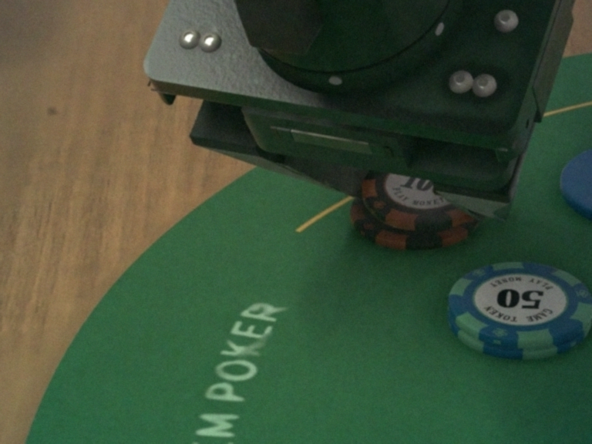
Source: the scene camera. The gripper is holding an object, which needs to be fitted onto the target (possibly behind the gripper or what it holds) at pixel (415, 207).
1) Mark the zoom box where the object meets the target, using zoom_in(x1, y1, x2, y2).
zoom_in(270, 60, 580, 370)
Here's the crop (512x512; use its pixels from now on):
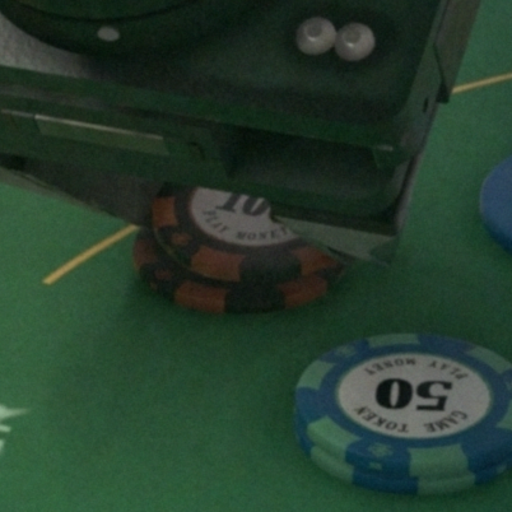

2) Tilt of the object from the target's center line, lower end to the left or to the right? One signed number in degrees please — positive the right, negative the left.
3

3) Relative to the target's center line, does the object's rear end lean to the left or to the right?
Left

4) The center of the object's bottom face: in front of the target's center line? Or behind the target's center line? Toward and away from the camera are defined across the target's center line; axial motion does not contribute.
In front

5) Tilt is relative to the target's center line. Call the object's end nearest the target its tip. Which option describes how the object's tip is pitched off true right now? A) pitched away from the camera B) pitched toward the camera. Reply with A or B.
A

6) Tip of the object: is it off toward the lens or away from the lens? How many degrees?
Away from the lens, 6°
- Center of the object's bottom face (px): x=261, y=217
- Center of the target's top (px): x=240, y=243
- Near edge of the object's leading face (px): x=262, y=283
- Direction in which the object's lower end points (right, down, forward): [0.09, 0.79, 0.60]
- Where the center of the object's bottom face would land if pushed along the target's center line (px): x=261, y=247
